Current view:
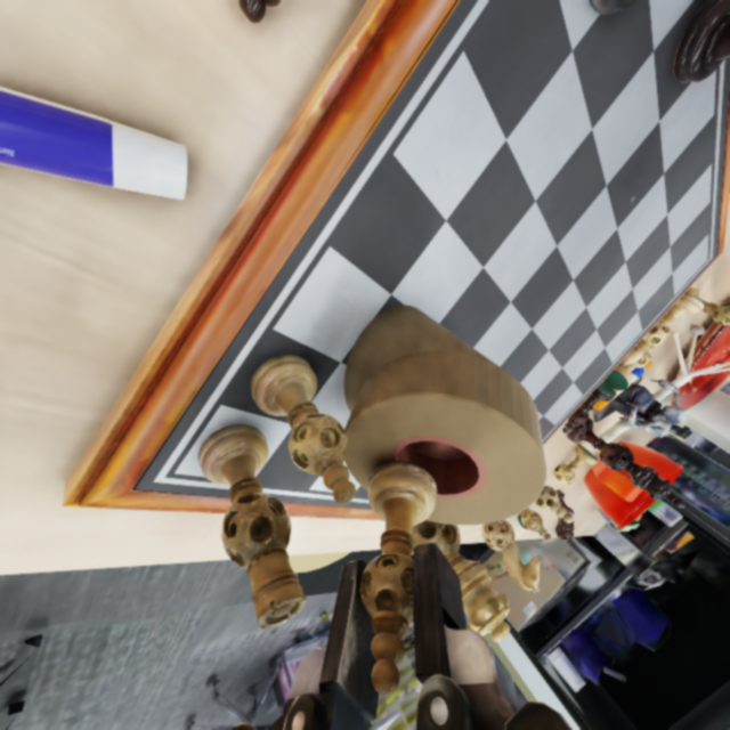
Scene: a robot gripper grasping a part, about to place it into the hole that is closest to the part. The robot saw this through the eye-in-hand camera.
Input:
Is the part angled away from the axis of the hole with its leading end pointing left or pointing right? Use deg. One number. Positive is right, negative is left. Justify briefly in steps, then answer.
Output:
Leading end at [402, 485]
50 mm back along its center line: [391, 615]
If it were straight, that would be at [373, 620]
The difference has a component of 17.0 px right
At about 3.32 px/mm, that's 17.0 / 3.32 = 5.1 mm
Its rear end leans asin(5.1 / 50) = 6° that way, so its leading end points left
Answer: -6
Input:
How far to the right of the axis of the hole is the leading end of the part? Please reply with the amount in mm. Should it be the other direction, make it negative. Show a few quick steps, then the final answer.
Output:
Leading end at [402, 485], hole at [435, 469]
Gap along the axis ≈ 3.2 mm
Pushed straight in, it lands at [403, 478]
Its miss has a component of 29.9 px left
Scale that way ≈ 2.46 px/mm
Offset = 29.9 / 2.46 = 12.2 mm
Answer: -12.2
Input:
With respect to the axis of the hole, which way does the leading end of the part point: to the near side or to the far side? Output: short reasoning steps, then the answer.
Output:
If it were straight, the part would be seen about 56° from end-on
It's seen about 49° from end-on
Its rear end leans 56 - 49 = 7° to the near side, so its leading end points to the far side
Answer: Far side
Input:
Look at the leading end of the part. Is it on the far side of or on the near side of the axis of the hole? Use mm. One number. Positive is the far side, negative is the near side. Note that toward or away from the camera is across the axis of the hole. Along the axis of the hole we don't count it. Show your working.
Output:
Leading end at [402, 485], hole at [435, 469]
Gap along the axis ≈ 3.2 mm
Pushed straight in, it lands at [403, 478]
Its miss has a component of 16.4 px to the far side
Scale that way ≈ 1.46 px/mm
Offset = 16.4 / 1.46 = 11.2 mm
Answer: 11.2
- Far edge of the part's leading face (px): [399, 507]
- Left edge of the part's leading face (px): [368, 479]
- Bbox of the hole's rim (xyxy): [395, 441, 478, 494]
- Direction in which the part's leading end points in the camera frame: [0.16, -0.50, 0.85]
